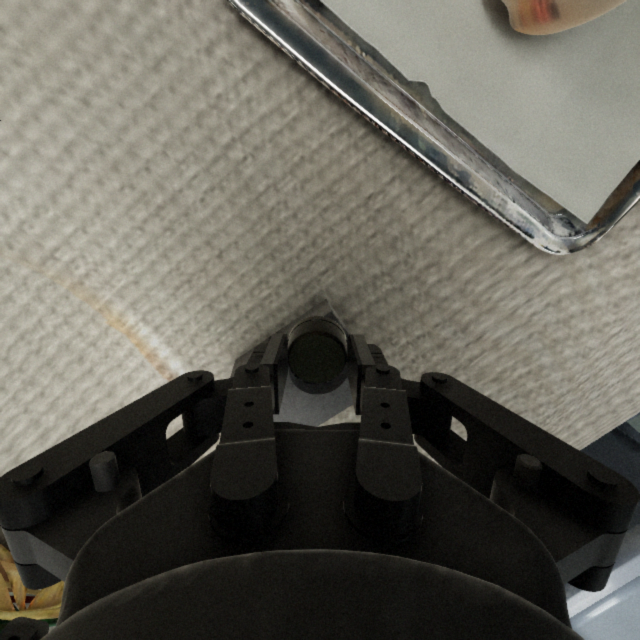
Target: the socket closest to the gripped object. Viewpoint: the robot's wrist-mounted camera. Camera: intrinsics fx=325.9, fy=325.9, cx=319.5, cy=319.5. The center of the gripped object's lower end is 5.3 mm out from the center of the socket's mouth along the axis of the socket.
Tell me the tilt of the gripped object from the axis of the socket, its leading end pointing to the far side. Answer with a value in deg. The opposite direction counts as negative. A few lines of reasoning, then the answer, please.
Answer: If it were straight, the gripped object would be seen about 24° from end-on
It's seen about 29° from end-on
Its tail end leans 29 - 24 = 5° to the far side, so its leading end points to the near side
Answer: -5
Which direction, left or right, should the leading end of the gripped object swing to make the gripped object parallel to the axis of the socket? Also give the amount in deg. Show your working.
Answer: Leading end at (317,341)
10 mm back along its center line: (317,351)
If it were straight, that would be at (319,349)
The difference has a component of 2.6 px left
At about 1.93 px/mm, that's 2.6 / 1.93 = 1.3 mm
Its tail end leans asin(1.3 / 10) = 7° that way, so its leading end points right
Answer: 7 deg left
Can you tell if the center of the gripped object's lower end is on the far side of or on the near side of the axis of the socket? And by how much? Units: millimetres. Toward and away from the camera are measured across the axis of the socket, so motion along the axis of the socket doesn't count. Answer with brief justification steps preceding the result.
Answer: Leading end at (317,341), socket at (319,367)
Gap along the axis ≈ 5.3 mm
Pushed straight in, it lands at (316,337)
Its miss has a component of 29.8 px to the near side
Scale that way ≈ 1.57 px/mm
Offset = 29.8 / 1.57 = 19.0 mm
Answer: 19.0 mm to the near side
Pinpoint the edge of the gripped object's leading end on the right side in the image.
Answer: (346,336)
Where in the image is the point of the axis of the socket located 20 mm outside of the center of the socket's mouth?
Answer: (323,386)
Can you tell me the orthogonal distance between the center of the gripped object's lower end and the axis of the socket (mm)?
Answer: 19.2
